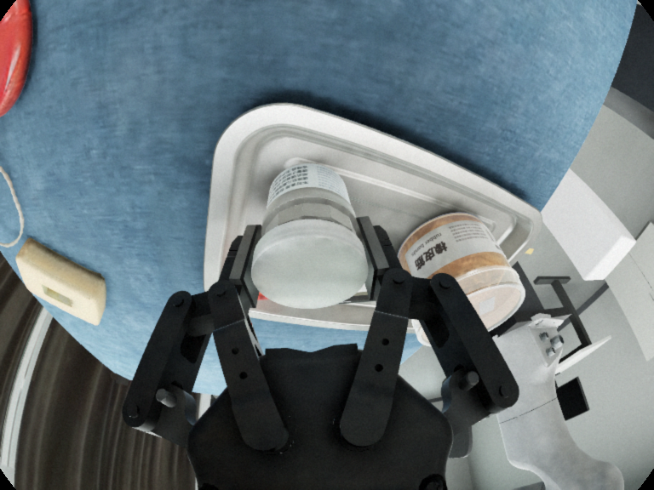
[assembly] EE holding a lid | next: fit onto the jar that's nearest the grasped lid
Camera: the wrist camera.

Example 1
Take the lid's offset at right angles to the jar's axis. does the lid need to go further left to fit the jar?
no
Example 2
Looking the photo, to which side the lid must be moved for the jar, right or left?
Right
